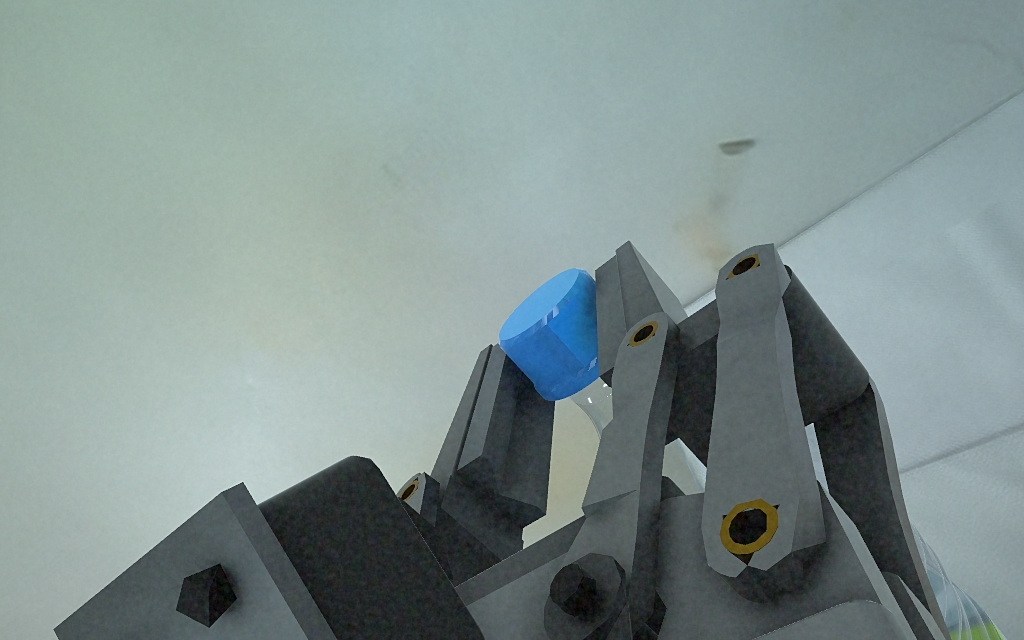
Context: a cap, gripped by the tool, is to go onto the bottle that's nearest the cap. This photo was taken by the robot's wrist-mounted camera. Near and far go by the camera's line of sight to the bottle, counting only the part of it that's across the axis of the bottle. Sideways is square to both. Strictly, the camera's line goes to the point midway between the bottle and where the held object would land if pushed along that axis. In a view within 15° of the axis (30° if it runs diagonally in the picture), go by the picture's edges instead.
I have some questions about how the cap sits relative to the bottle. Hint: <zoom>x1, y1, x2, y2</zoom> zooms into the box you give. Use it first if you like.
<zoom>510, 280, 740, 510</zoom>
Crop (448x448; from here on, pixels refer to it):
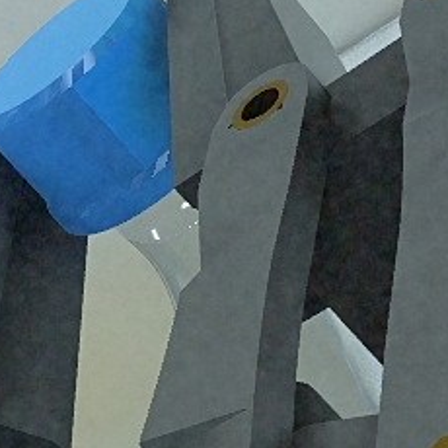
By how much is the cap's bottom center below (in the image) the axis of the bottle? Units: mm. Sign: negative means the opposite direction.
1.4
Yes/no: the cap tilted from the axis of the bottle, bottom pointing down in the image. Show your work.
Bottom at (148, 151)
20 mm back along its center line: (58, 50)
If it were straight, that would be at (56, 60)
The difference has a component of 8.3 px up in the image
At about 7.27 px/mm, that's 8.3 / 7.27 = 1.1 mm
Its top leans asin(1.1 / 20) = 3° that way, so its bottom points down in the image
=> yes
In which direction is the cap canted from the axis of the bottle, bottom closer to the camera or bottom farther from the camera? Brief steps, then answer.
Bottom at (148, 151)
20 mm back along its center line: (58, 50)
If it were straight, that would be at (56, 60)
The difference has a component of 8.1 px farther from the camera
At about 2.82 px/mm, that's 8.1 / 2.82 = 2.9 mm
Its top leans asin(2.9 / 20) = 8° that way, so its bottom points closer to the camera
=> closer
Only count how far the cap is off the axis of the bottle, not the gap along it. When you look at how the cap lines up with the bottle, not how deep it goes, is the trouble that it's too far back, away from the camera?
No
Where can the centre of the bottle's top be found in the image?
(179, 169)
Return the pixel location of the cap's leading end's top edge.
(234, 75)
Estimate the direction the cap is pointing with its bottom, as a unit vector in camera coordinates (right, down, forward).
[0.66, 0.72, 0.24]
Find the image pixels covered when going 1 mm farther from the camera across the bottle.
3.5
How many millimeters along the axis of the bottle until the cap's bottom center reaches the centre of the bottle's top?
8.6 mm
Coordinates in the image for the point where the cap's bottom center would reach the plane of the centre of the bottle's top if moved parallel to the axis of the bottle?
(185, 188)
